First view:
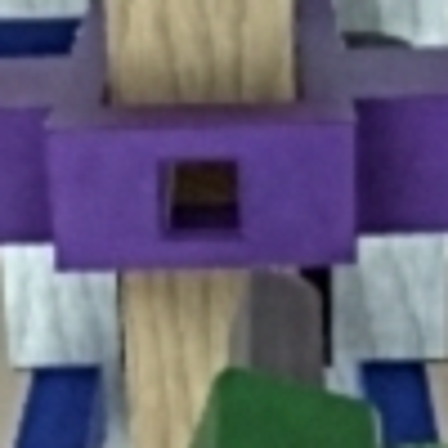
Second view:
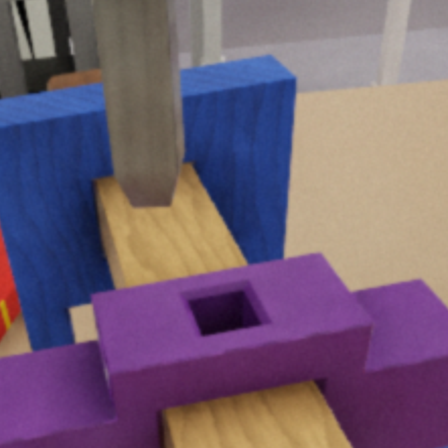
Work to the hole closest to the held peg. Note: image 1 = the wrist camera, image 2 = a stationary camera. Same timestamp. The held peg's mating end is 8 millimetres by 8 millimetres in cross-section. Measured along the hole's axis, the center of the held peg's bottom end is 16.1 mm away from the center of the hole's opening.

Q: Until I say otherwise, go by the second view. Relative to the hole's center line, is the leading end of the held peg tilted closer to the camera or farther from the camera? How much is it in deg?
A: 7.1° closer

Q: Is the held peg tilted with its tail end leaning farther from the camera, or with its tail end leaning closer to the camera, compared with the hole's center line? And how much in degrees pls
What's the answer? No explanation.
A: 7.1° farther

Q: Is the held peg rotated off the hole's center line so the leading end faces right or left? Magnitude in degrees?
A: 1.4° right

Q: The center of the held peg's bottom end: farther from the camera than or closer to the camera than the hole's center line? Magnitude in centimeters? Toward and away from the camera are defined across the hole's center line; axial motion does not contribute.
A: 0.27 cm farther

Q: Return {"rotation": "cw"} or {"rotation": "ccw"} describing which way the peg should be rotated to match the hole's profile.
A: {"rotation": "ccw"}

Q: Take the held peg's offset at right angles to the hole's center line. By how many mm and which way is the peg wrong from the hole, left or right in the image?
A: 8.8 mm left

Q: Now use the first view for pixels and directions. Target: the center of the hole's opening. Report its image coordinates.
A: [202, 198]

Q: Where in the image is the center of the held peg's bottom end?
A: [273, 289]

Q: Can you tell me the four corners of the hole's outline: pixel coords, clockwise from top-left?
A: [160, 162], [241, 160], [243, 234], [164, 236]

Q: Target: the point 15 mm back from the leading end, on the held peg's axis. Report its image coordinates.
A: [274, 365]

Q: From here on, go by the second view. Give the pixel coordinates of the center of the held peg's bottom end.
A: [154, 200]

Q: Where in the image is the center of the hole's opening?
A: [223, 307]

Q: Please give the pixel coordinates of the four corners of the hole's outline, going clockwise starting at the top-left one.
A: [183, 294], [245, 282], [266, 321], [200, 334]

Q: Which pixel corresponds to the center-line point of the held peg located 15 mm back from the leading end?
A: [142, 80]

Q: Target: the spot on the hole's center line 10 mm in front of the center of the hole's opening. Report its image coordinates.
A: [223, 247]

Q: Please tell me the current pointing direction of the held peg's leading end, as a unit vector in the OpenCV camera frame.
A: [0.12, 0.83, 0.55]

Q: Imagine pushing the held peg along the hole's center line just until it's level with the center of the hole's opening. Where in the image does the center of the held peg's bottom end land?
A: [161, 298]

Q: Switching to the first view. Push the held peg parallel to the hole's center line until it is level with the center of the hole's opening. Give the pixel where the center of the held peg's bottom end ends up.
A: [271, 233]
